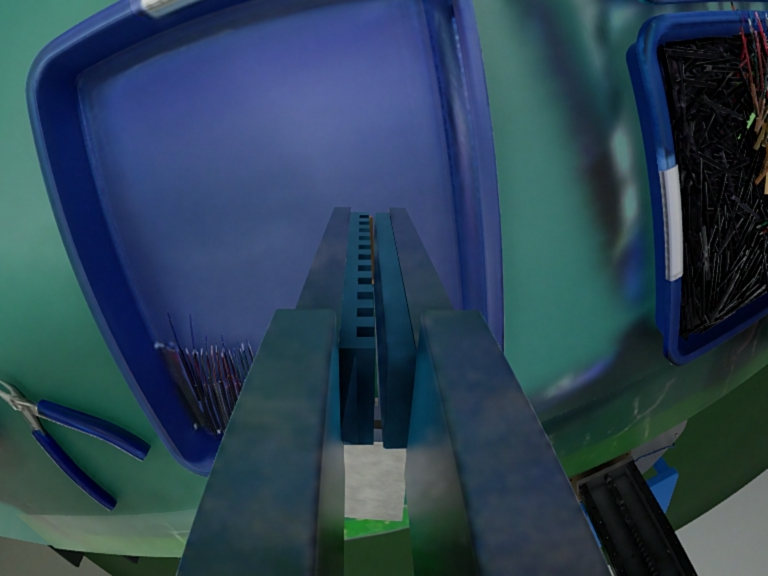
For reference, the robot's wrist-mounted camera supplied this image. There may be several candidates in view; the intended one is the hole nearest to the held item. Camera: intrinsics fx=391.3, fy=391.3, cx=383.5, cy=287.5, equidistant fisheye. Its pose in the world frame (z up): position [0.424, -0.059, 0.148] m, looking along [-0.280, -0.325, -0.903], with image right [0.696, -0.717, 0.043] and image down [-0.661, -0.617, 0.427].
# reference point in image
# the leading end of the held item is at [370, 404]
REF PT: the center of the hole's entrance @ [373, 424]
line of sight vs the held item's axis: 46°
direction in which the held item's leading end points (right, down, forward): [-0.01, 0.89, 0.45]
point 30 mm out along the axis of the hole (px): [374, 327]
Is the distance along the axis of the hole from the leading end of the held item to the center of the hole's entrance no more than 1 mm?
yes
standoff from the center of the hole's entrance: 0.7 mm
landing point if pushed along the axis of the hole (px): [370, 406]
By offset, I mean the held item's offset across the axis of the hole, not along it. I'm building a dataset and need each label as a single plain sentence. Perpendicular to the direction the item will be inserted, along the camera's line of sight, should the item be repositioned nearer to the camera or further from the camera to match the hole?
It should be repositioned nearer to the camera.
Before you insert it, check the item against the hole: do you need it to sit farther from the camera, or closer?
Closer
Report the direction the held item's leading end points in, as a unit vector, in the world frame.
[-0.72, -0.69, -0.03]
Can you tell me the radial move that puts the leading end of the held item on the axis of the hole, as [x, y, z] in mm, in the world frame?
[0.6, -0.6, 7.2]
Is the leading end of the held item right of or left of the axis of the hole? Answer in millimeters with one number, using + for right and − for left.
-0.9
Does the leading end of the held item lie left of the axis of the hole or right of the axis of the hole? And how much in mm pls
0.9 mm left
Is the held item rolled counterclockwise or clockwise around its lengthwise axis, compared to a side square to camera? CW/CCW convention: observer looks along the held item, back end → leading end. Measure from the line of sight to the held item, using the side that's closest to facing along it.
clockwise
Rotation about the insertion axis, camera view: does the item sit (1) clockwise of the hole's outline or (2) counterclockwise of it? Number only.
1
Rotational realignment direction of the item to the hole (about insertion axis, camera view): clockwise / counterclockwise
counterclockwise
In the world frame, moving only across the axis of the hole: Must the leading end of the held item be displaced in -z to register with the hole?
no
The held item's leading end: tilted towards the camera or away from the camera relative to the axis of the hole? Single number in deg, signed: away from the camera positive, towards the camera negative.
+2
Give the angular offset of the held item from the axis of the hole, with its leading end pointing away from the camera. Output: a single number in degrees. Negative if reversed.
+2
